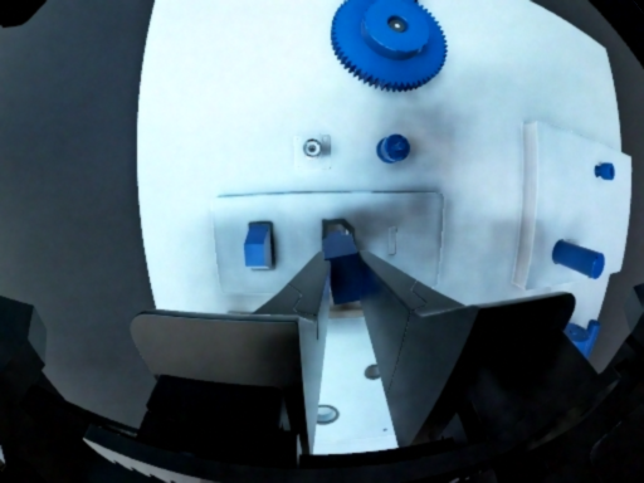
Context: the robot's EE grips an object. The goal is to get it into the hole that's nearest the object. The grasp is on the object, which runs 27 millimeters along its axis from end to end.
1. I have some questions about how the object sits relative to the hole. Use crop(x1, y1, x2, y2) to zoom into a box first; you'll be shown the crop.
crop(270, 200, 400, 330)
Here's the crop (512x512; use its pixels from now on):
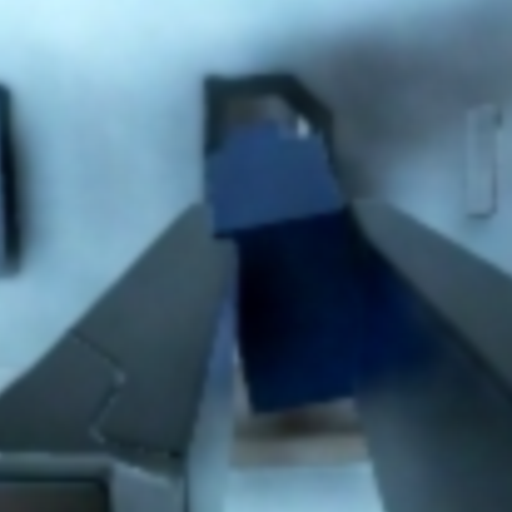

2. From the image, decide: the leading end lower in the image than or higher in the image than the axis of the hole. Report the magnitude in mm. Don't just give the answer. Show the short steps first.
Leading end at (271, 186), hole at (268, 171)
Gap along the axis ≈ 8.9 mm
Pushed straight in, it lands at (265, 169)
Its miss has a component of 2.4 px toward the top of the picture
Scale that way ≈ 7.99 px/mm
Offset = 2.4 / 7.99 = 0.3 mm
Final answer: Higher, 0.3 mm

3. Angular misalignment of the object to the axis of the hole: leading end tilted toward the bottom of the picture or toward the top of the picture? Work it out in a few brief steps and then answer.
Leading end at (271, 186)
20 mm back along its center line: (288, 280)
If it were straight, that would be at (291, 236)
The difference has a component of 45.6 px toward the bottom of the picture
At about 9.84 px/mm, that's 45.6 / 9.84 = 4.6 mm
Its rear end leans asin(4.6 / 20) = 13° that way, so its leading end points toward the top of the picture
Final answer: Up

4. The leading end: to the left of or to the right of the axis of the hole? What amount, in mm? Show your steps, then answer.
Leading end at (271, 186), hole at (268, 171)
Gap along the axis ≈ 8.9 mm
Pushed straight in, it lands at (265, 169)
Its miss has a component of 3.4 px to the left
Scale that way ≈ 8.16 px/mm
Offset = 3.4 / 8.16 = 0.4 mm
Final answer: Left, 0.4 mm
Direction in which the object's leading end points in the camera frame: [-0.03, -0.44, 0.90]
